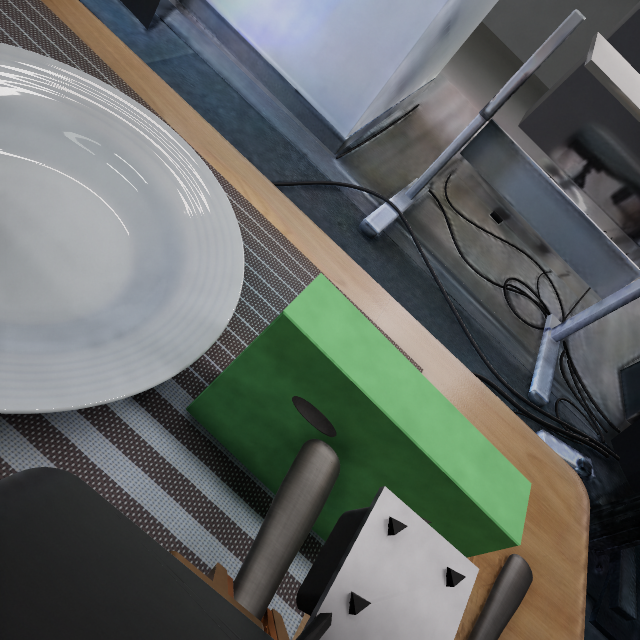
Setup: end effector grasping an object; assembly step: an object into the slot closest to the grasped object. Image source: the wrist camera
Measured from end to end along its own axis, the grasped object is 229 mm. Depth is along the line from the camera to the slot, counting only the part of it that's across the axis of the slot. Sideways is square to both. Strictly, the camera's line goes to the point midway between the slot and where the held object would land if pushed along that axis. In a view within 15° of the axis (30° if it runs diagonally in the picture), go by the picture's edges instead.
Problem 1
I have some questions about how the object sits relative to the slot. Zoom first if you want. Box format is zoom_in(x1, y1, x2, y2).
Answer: zoom_in(150, 350, 440, 640)
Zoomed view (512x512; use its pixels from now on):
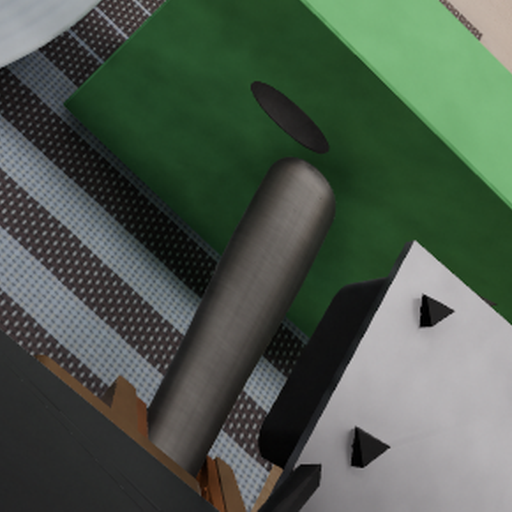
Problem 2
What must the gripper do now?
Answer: Swing the object's tail end 3 degrees left and 2 degrees farther from the camera, pivoting on its leading end. Shift the object 11.8 mm left and 6.3 mm closer to the camera. Then push it straight in.
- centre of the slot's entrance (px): [289, 117]
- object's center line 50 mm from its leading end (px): [219, 348]
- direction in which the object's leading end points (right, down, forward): [0.39, -0.51, 0.77]
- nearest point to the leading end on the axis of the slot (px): [282, 127]
